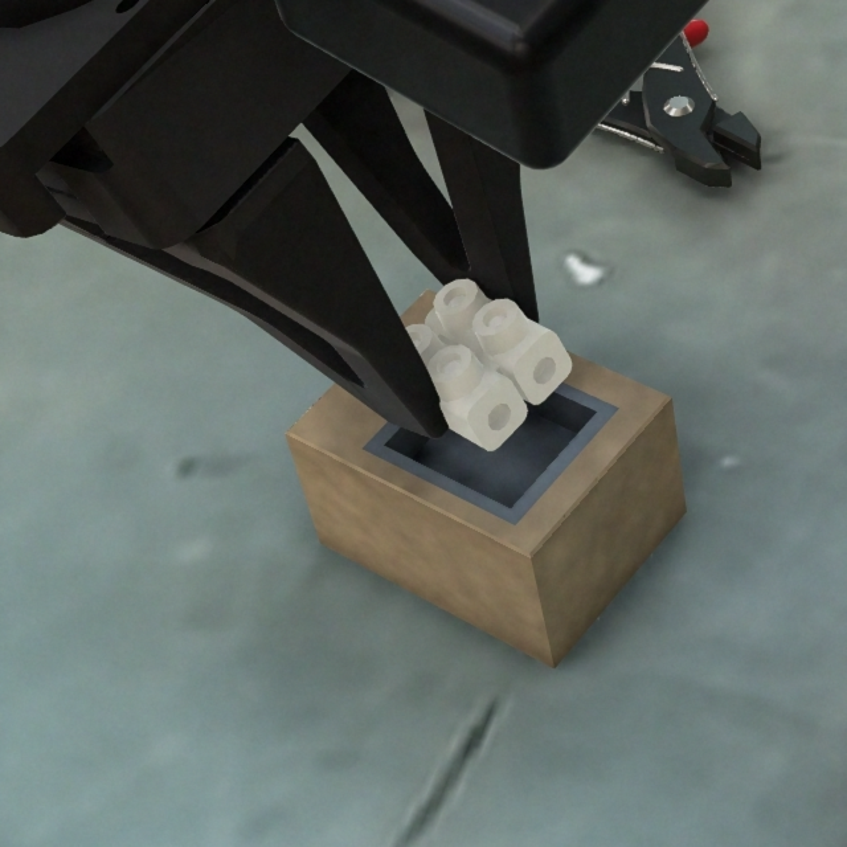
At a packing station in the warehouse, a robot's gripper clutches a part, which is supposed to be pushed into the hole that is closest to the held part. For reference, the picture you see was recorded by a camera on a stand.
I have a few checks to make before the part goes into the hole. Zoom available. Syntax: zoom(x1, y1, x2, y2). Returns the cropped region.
zoom(340, 260, 700, 620)
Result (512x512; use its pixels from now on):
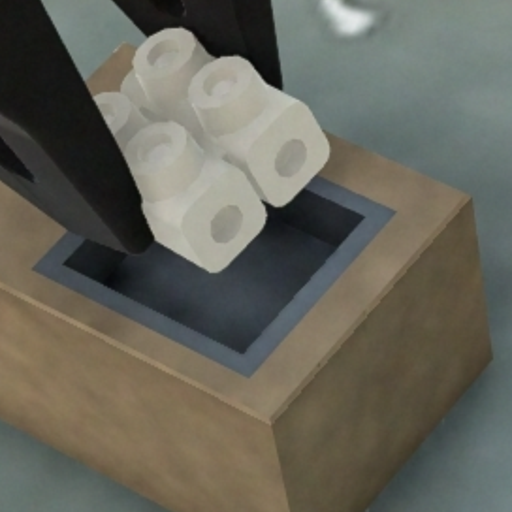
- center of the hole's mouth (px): (213, 240)
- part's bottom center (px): (210, 181)
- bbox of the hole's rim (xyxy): [61, 134, 365, 354]
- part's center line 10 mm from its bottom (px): (175, 125)
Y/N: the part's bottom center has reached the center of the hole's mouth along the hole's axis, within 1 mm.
no
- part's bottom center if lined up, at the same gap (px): (202, 190)
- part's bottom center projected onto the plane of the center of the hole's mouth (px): (221, 231)
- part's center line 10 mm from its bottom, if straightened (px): (197, 122)
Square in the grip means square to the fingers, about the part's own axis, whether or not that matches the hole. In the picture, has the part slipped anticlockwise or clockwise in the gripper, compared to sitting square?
clockwise
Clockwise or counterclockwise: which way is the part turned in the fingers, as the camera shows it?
clockwise
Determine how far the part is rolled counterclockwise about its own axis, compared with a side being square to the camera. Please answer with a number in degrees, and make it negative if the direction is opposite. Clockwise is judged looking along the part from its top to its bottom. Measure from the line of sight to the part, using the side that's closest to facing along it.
+20.2
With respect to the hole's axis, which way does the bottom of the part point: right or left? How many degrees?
right, 14.7 deg
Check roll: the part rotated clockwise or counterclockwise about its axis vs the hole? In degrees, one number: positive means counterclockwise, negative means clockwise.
-9.8
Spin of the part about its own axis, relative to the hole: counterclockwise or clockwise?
clockwise
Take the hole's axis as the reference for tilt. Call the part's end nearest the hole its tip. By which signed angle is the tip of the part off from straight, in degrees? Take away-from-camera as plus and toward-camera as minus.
-3.6°
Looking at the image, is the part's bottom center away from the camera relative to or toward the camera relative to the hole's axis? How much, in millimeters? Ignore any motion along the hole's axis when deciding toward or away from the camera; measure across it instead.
away, 1.2 mm
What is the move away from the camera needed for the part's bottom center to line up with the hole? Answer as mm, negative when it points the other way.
-1.2
